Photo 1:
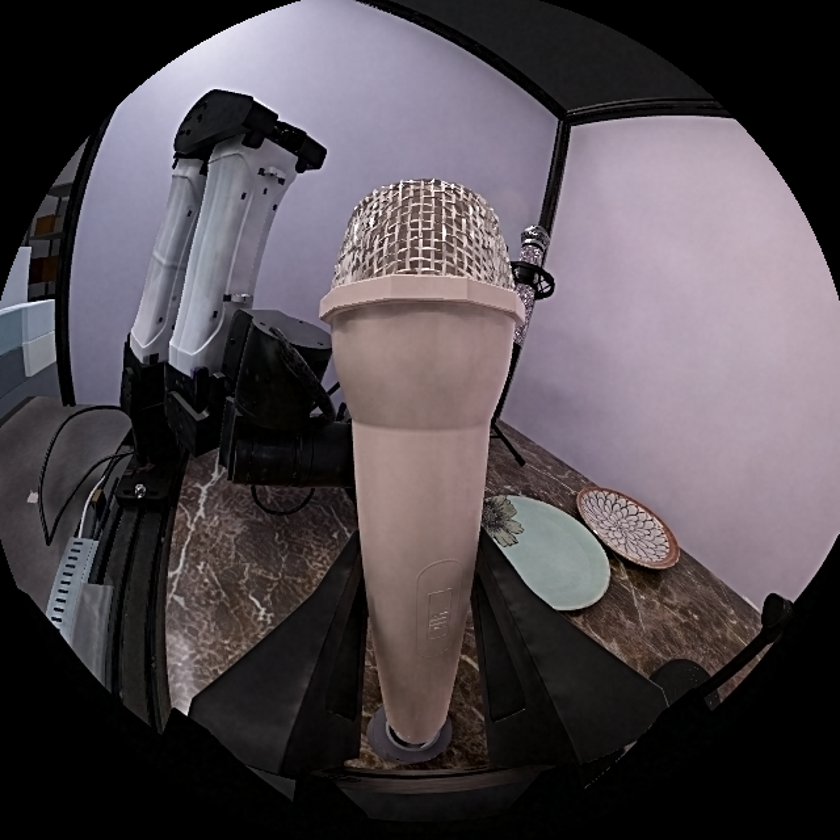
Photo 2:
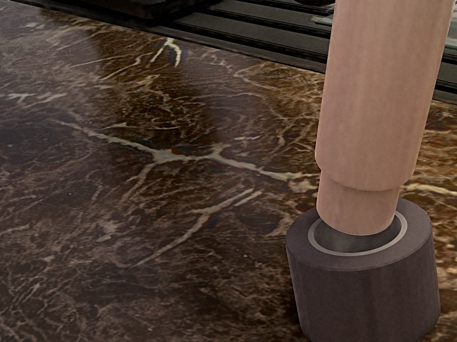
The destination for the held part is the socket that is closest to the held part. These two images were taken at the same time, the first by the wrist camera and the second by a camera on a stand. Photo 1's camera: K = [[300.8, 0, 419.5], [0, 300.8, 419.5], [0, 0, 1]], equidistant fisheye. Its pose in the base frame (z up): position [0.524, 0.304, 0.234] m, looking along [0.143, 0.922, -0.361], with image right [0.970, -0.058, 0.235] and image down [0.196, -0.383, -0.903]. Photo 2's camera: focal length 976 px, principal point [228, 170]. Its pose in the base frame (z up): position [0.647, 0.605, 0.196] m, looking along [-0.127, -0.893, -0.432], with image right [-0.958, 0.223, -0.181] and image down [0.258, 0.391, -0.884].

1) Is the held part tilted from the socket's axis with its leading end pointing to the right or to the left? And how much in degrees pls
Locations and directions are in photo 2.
Left, 15 degrees
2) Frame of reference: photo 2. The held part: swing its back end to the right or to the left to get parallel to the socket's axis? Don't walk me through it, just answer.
Left
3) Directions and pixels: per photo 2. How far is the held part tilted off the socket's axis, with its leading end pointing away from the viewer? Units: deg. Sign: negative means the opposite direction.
10
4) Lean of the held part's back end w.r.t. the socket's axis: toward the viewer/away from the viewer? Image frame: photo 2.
Toward
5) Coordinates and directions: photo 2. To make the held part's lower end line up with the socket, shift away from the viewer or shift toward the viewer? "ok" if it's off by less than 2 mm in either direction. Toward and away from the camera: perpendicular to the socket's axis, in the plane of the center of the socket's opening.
ok
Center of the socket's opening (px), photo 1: [413, 727]
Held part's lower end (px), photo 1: [416, 726]
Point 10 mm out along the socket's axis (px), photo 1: [417, 725]
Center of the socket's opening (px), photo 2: [357, 229]
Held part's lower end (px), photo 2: [354, 212]
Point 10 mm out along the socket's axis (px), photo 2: [353, 202]
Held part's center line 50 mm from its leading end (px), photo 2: [379, 80]
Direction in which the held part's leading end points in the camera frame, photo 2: [-0.07, 0.81, 0.59]
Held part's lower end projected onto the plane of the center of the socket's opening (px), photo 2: [356, 229]
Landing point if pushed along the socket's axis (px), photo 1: [413, 728]
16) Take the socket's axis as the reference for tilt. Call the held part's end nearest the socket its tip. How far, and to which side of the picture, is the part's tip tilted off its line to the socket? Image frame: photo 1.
12° to the right
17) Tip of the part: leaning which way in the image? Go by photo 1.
Right
